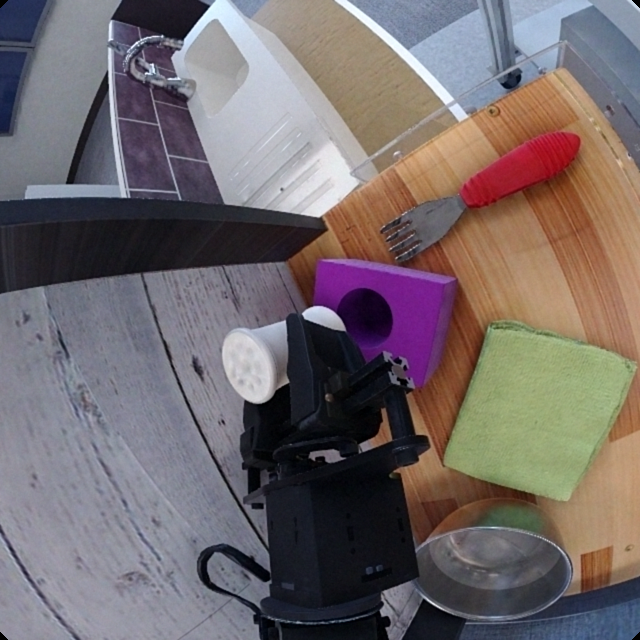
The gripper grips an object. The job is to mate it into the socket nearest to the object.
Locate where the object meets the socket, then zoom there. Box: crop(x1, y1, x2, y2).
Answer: crop(210, 240, 440, 470)
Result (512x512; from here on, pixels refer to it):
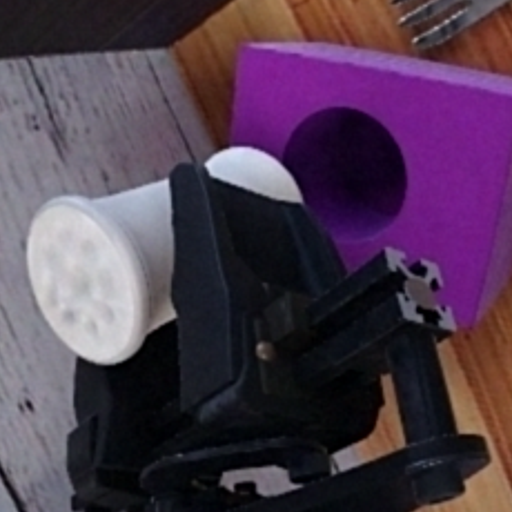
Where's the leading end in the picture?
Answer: (251, 213)
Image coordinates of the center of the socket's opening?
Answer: (341, 176)
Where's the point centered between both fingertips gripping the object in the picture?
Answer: (188, 226)
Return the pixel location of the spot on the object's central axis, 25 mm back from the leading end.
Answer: (176, 243)
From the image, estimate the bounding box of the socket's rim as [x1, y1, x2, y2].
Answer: [282, 107, 406, 243]
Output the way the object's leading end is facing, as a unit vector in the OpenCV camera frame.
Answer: [0.59, -0.20, 0.78]
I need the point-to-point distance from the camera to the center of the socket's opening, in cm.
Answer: 16.2 cm
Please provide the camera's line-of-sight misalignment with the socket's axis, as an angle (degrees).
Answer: 28 degrees
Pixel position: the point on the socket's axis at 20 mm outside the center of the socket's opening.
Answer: (300, 193)
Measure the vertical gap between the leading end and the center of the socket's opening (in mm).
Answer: 19.6 mm
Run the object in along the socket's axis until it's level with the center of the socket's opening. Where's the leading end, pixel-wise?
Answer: (294, 195)
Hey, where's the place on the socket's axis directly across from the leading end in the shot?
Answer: (301, 192)
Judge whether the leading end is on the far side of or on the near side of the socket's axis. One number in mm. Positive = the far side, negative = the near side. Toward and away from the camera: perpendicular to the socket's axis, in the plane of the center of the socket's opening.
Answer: 14.1
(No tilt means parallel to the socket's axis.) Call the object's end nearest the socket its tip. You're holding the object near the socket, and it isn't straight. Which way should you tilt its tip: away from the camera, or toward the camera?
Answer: away
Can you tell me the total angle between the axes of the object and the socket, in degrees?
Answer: 3 degrees
